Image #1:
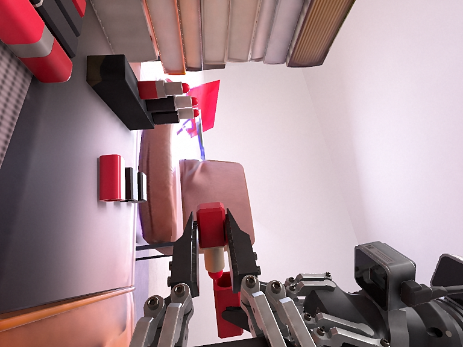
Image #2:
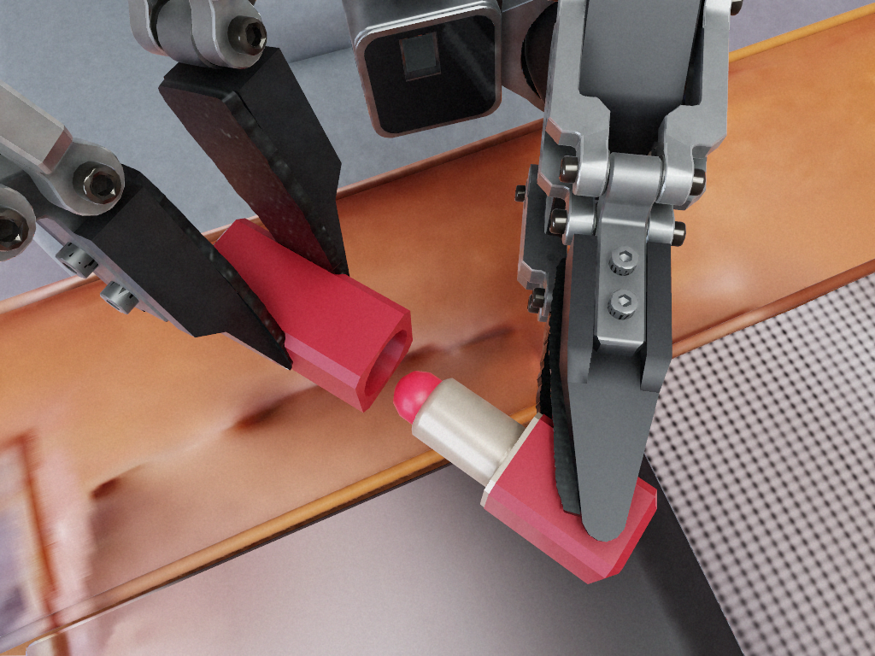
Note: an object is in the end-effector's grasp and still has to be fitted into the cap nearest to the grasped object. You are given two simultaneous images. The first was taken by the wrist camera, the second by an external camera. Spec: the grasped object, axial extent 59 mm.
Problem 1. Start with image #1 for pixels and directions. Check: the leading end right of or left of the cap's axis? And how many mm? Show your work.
Leading end at (215, 277), cap at (225, 280)
Gap along the axis ≈ 3.3 mm
Pushed straight in, it lands at (216, 281)
Its miss has a component of 9.7 px left
Scale that way ≈ 1.26 px/mm
Offset = 9.7 / 1.26 = 7.7 mm
Answer: Left, 7.7 mm
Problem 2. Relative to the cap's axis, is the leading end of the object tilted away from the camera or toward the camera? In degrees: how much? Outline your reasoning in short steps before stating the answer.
If it were straight, the object would be seen about 53° from end-on
It's seen about 57° from end-on
Its rear end leans 57 - 53 = 4° away from the camera, so its leading end points toward the camera
Answer: Toward, 4 deg
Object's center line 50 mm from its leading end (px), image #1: (211, 217)
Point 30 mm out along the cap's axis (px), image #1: (223, 246)
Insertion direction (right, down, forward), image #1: [0.07, 0.97, 0.22]
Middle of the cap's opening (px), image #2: (386, 363)
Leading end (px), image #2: (399, 383)
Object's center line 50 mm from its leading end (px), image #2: (590, 516)
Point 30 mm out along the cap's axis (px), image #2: (506, 433)
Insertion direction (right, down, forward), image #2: [-0.85, -0.48, 0.21]
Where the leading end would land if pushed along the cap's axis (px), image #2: (387, 376)
